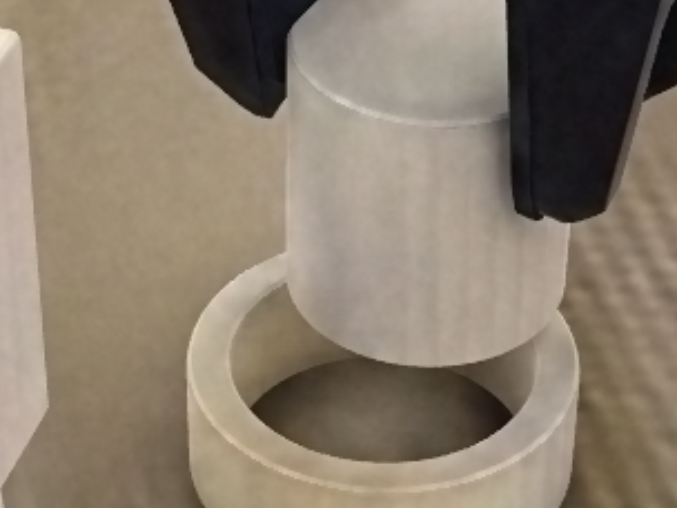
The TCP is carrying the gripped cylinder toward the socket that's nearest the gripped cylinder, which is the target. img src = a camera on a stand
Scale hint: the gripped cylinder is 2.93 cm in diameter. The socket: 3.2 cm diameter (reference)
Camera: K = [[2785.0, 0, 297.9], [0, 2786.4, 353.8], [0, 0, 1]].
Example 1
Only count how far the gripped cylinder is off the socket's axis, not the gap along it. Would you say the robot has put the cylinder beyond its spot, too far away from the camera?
Yes
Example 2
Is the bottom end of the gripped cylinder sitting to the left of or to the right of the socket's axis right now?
right
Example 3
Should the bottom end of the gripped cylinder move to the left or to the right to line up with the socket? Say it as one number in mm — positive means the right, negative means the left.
-4.1
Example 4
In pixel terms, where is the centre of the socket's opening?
(383, 354)
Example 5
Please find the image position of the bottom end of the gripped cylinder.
(425, 276)
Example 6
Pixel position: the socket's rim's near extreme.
(378, 459)
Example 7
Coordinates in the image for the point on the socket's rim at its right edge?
(538, 359)
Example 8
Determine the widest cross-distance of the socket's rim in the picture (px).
309 px
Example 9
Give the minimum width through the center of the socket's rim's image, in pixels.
201 px
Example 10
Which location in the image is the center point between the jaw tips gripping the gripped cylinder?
(449, 97)
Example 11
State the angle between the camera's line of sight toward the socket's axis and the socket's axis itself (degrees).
49°
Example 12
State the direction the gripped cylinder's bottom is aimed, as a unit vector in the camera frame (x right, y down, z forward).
[-0.01, 0.75, 0.66]
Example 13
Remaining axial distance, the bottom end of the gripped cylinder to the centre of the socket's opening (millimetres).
8.5 mm
